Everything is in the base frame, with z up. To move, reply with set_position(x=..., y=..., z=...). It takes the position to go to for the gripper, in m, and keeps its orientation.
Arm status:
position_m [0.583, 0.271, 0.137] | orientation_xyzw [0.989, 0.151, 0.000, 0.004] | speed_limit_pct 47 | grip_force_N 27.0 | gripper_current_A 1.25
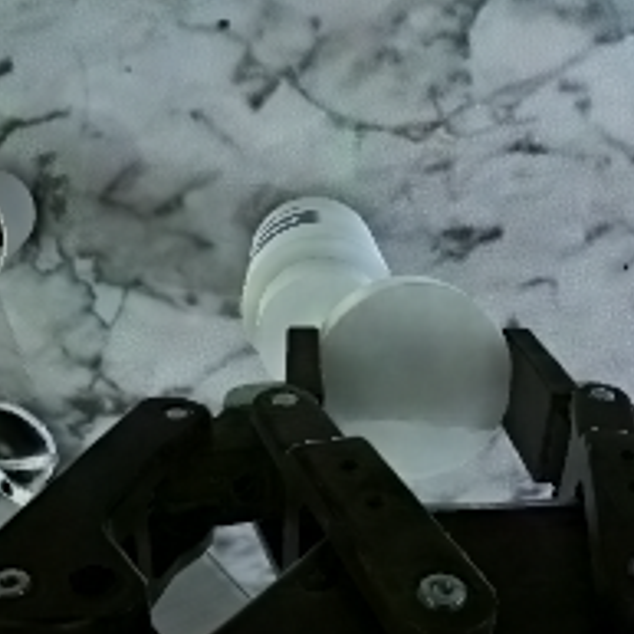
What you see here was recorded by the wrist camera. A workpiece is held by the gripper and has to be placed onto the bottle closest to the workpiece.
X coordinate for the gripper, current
0.583

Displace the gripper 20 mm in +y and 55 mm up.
set_position(x=0.583, y=0.291, z=0.192)
